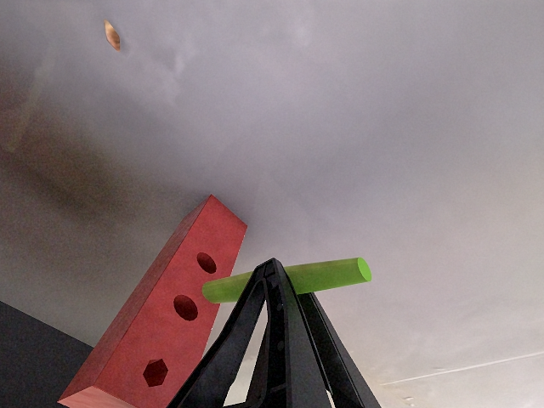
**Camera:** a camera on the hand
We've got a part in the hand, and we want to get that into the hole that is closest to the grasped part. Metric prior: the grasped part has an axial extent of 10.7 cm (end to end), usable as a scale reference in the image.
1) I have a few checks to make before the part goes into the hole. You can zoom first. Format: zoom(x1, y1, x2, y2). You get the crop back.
zoom(120, 210, 250, 340)
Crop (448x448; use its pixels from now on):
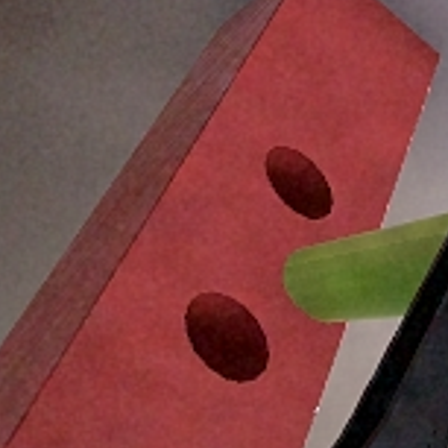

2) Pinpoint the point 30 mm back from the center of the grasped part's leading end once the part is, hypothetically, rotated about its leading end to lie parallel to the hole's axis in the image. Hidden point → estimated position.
[415, 225]

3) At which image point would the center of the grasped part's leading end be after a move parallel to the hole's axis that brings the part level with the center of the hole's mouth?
[226, 332]

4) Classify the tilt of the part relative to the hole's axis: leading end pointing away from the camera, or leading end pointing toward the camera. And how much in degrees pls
away, 10°

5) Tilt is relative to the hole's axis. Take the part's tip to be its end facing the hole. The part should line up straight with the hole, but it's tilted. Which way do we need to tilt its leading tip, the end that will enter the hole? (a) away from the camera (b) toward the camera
b

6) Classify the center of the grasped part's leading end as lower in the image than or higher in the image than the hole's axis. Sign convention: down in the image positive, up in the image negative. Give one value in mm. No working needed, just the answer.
-1

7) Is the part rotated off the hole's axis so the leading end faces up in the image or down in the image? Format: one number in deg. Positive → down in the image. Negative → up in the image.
-11

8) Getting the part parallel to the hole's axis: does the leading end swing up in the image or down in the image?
down

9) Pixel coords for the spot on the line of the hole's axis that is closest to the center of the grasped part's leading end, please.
[308, 290]

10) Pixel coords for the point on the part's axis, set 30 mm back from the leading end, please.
[408, 271]

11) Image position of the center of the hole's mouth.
[228, 336]

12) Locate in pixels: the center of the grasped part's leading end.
[307, 286]

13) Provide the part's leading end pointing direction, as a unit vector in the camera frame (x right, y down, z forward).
[-0.70, 0.30, 0.65]
